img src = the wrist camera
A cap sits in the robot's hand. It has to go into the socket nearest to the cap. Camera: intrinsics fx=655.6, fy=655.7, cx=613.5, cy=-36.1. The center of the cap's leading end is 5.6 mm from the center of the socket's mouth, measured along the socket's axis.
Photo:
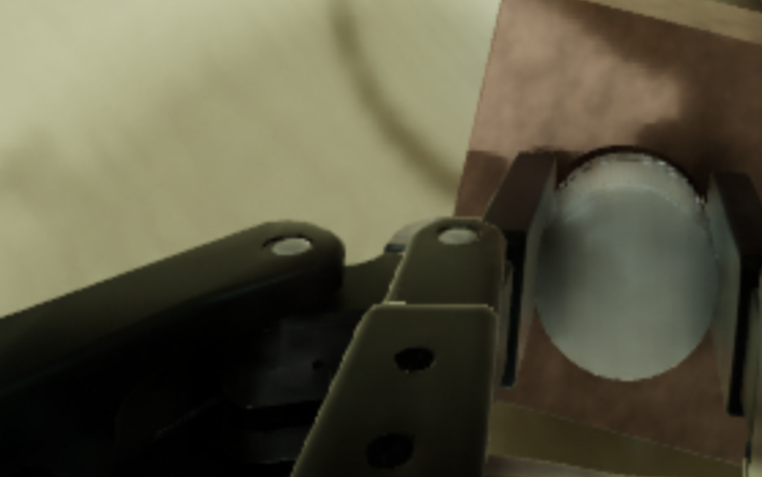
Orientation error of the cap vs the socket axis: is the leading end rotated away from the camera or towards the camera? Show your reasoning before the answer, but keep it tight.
If it were straight, the cap would be seen about 32° from end-on
It's seen about 15° from end-on
Its rear end leans 32 - 15 = 17° towards the camera, so its leading end points away from the camera
So: away
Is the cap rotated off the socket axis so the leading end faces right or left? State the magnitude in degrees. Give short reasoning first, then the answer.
Leading end at (626, 239)
20 mm back along its center line: (625, 274)
If it were straight, that would be at (621, 310)
The difference has a component of 2.0 px right
At about 6.21 px/mm, that's 2.0 / 6.21 = 0.3 mm
Its rear end leans asin(0.3 / 20) = 1° that way, so its leading end points left
So: 1° left
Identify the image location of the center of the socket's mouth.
(624, 223)
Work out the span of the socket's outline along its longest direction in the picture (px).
166
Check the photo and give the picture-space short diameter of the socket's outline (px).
152
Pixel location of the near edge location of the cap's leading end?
(632, 152)
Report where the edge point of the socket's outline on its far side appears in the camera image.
(619, 297)
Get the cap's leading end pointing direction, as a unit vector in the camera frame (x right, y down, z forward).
[0.02, 0.13, 0.99]
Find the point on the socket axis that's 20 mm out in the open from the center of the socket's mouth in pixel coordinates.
(619, 287)
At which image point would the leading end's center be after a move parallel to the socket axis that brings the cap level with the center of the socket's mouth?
(627, 223)
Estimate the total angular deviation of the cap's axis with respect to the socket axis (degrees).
17
